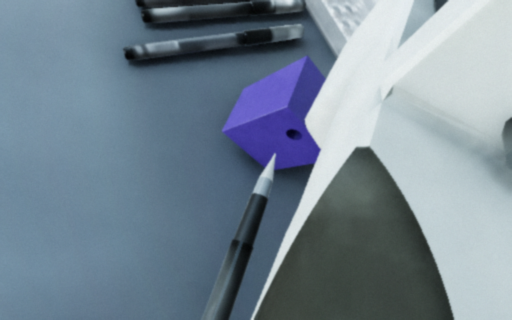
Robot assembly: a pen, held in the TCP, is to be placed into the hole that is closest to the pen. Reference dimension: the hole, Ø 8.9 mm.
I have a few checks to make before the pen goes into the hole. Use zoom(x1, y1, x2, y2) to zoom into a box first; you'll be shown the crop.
zoom(240, 100, 360, 220)
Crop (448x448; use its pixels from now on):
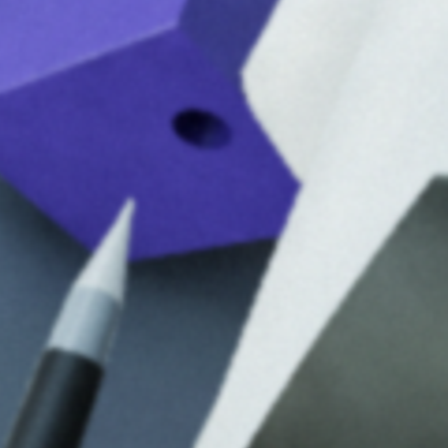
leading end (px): x=131, y=201
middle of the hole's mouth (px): x=202, y=130
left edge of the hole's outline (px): x=172, y=119
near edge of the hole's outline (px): x=209, y=112
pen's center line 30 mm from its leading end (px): x=56, y=408
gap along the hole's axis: 17.2 mm
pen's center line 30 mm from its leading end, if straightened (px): x=53, y=404
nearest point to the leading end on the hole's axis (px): x=166, y=228
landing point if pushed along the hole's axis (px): x=169, y=102
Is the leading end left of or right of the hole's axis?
left
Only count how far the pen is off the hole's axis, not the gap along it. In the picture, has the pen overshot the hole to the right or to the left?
It has overshot to the left.
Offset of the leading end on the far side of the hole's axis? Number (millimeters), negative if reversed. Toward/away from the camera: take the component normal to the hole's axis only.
-3.6
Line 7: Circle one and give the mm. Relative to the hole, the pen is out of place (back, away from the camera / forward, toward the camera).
Forward, toward the camera, 3.6 mm
